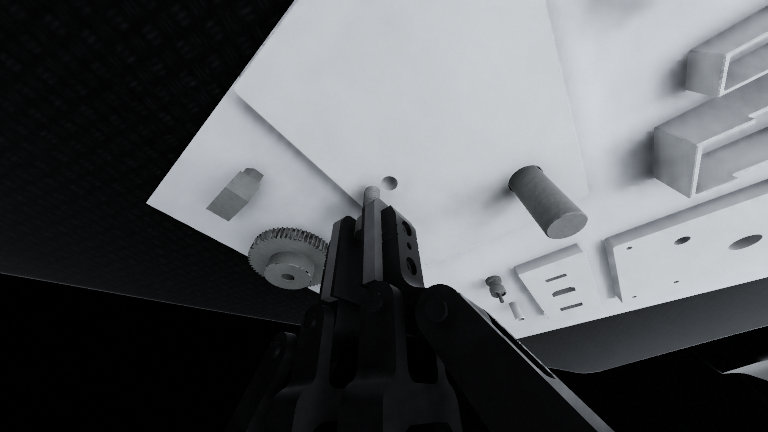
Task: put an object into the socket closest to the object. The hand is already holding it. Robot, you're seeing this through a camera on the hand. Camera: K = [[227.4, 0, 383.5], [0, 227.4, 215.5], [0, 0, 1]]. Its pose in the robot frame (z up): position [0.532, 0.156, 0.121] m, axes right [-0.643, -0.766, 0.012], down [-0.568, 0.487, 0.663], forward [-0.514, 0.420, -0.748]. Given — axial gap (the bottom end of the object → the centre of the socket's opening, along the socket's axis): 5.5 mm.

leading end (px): (372, 191)
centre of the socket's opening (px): (389, 183)
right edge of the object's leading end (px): (380, 191)
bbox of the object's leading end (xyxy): [364, 185, 379, 196]
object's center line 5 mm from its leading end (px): (371, 198)
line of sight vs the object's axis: 45°
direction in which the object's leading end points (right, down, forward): [0.03, -0.78, 0.63]
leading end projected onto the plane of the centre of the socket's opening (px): (372, 185)

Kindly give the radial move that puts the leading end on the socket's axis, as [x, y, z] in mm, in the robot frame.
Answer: [-5.0, -7.3, 0.0]

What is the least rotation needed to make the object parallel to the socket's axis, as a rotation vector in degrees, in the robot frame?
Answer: [8, 6, 0]

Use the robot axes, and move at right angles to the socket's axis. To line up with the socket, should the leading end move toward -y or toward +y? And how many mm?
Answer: -y, 7.3 mm

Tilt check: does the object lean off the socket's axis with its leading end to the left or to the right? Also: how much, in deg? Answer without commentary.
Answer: right, 2°

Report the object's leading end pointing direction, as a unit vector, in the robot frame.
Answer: [0.10, -0.13, -0.99]
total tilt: 10°
